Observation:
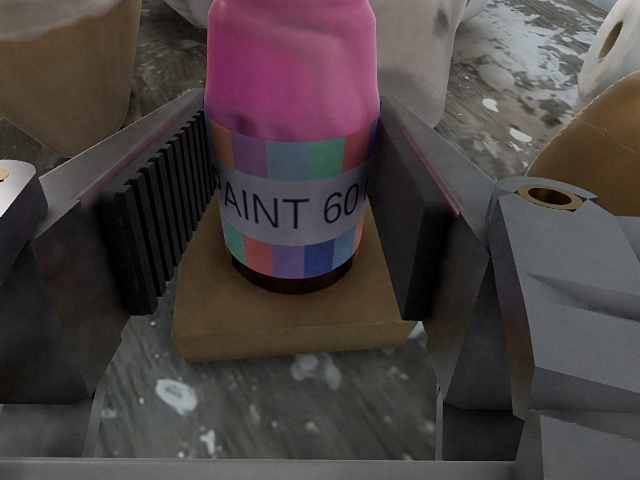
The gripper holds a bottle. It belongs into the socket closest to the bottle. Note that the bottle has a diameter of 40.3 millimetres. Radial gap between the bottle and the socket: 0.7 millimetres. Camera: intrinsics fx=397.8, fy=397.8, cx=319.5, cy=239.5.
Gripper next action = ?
Swing the bottle's top 12 degrees towards the camera, pivoting on its leading end. Move the bottle 2.4 mm away from the camera. Then push it straight in.

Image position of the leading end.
(293, 231)

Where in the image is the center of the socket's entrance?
(293, 234)

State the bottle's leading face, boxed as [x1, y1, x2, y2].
[226, 192, 358, 281]

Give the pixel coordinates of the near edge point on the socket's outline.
(291, 294)

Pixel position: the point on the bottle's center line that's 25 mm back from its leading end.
(293, 159)

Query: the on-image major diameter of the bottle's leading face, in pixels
132

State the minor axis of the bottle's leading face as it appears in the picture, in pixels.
89

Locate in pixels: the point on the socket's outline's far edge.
(294, 184)

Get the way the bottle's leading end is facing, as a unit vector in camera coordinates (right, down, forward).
[-0.04, 0.73, 0.69]

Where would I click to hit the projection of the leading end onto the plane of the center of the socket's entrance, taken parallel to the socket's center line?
(293, 240)
